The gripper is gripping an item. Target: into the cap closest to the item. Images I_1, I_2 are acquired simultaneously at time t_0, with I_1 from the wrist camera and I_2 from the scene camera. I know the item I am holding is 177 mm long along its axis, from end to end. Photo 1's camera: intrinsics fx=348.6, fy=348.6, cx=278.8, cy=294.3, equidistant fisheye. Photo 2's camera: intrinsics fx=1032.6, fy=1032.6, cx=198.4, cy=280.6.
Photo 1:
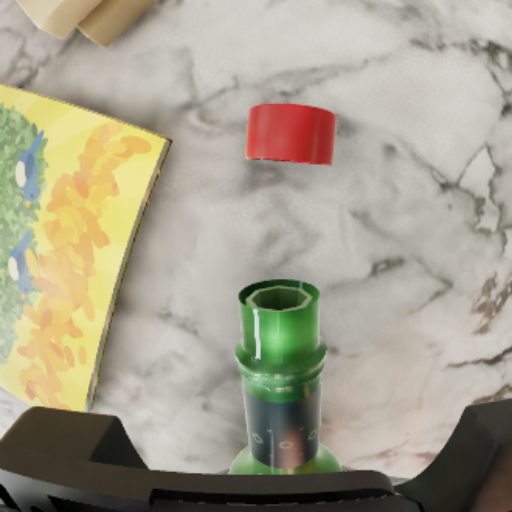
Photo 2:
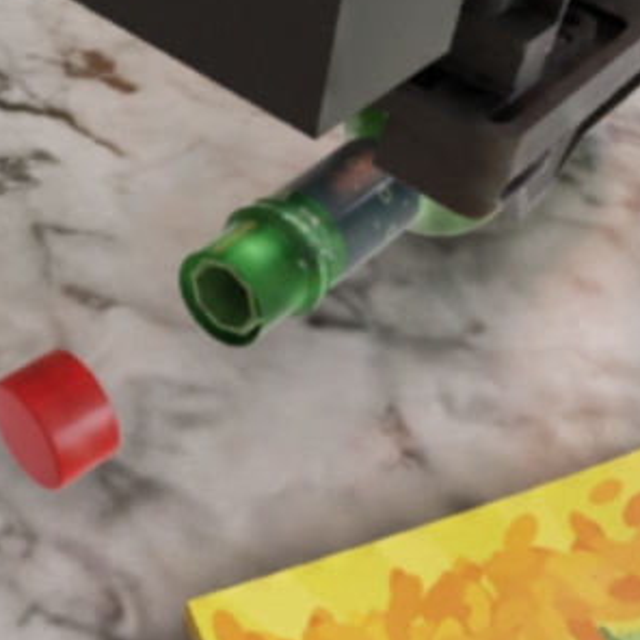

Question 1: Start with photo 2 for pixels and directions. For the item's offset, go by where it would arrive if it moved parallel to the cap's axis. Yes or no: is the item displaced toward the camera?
Yes
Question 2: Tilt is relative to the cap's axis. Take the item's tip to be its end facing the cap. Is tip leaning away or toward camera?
toward
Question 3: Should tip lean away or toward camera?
away
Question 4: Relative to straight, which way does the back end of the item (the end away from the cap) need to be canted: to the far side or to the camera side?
Camera side
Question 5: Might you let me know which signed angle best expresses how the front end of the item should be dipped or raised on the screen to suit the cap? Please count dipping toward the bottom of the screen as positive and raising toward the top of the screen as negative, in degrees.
-4.3°
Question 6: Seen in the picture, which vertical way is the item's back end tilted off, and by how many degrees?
Up, 4.3°
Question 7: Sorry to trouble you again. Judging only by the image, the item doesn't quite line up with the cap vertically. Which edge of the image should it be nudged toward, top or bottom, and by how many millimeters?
Bottom, 3.3 mm
